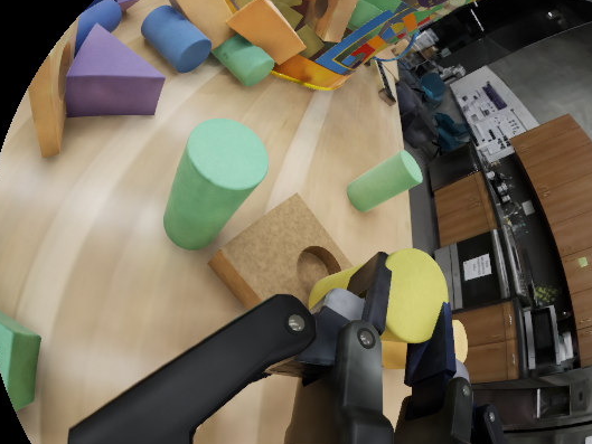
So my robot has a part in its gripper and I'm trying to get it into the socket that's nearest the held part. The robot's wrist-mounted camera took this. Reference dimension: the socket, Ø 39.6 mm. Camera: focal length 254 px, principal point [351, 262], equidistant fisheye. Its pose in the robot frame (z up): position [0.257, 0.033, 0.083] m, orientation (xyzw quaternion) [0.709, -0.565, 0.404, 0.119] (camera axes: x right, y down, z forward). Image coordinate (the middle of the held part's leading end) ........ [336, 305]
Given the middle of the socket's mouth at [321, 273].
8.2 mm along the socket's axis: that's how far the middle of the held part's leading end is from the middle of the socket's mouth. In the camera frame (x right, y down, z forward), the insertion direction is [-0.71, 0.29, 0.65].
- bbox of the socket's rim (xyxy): [296, 245, 342, 302]
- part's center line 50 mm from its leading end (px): [383, 300]
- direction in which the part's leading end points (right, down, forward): [-0.48, 0.19, 0.85]
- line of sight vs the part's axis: 26°
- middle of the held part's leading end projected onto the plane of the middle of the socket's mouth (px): [327, 307]
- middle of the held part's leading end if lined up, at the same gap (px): [329, 270]

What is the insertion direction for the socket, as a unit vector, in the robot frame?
[0.00, 0.00, -1.00]

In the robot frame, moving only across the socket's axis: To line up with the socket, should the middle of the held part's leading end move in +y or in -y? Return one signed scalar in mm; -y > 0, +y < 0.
-8

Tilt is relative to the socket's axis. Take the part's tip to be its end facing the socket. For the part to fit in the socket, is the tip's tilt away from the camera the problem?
Yes

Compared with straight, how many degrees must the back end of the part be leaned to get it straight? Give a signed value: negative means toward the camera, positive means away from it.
+18°

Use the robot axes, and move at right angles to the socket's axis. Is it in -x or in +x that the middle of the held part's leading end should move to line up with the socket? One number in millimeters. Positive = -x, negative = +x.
-21

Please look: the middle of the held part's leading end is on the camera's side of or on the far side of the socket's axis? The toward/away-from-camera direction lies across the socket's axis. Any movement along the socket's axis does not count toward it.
camera's side
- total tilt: 19°
